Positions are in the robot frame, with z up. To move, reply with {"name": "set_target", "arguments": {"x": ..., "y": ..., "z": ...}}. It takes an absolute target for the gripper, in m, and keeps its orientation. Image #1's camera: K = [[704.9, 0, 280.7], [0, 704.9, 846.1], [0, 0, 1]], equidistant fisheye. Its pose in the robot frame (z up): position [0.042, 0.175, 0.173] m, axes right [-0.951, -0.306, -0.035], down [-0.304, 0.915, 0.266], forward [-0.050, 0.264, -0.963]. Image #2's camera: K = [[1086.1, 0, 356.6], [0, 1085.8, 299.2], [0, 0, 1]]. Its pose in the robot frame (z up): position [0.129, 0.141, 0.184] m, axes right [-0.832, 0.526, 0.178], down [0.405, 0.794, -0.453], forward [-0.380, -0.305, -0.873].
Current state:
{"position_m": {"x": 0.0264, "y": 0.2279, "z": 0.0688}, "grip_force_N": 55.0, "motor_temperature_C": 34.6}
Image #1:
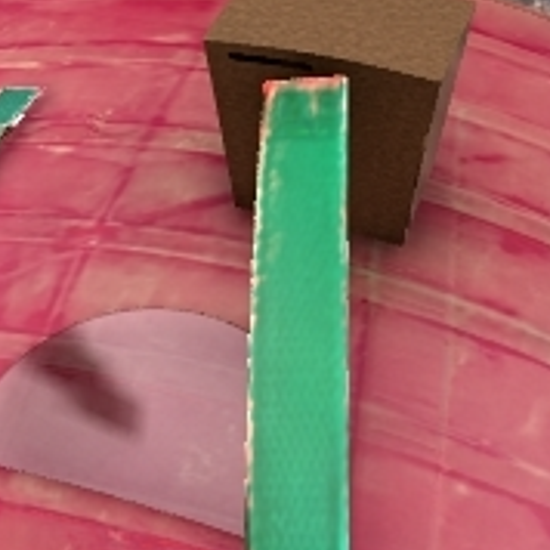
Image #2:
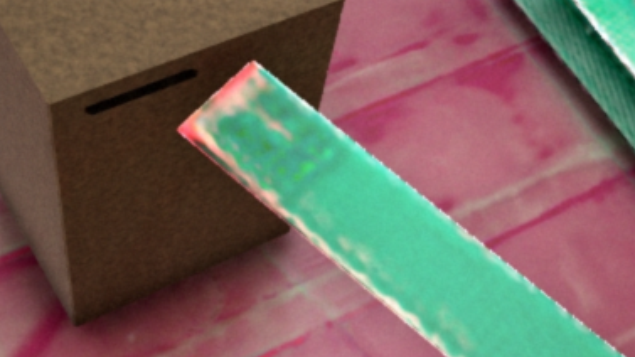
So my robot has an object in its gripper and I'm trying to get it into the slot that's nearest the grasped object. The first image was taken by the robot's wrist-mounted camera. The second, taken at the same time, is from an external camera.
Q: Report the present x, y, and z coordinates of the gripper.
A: {"x": 0.0264, "y": 0.2279, "z": 0.0688}

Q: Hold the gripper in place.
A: {"name": "set_target", "arguments": {"x": 0.0264, "y": 0.2279, "z": 0.0688}}
